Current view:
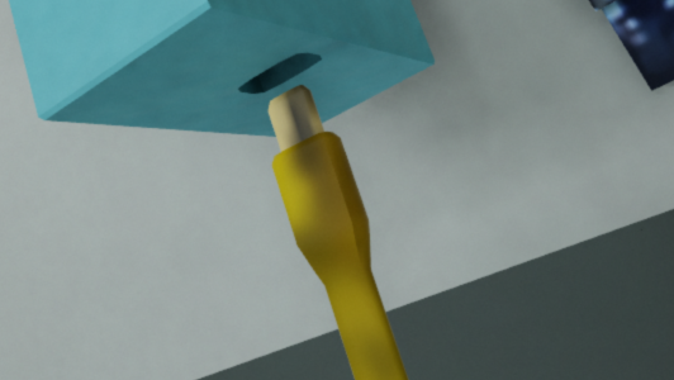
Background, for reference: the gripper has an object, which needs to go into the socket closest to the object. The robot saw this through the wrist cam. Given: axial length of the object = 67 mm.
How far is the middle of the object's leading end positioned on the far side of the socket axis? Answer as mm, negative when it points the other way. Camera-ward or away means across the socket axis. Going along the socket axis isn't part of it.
-5
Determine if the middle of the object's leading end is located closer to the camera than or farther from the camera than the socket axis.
closer
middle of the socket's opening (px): (279, 74)
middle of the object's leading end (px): (286, 93)
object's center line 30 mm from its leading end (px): (364, 327)
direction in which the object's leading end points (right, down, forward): [-0.29, -0.91, 0.28]
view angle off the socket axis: 71°
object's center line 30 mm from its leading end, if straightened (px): (366, 326)
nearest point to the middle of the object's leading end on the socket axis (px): (290, 104)
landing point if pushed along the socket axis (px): (275, 62)
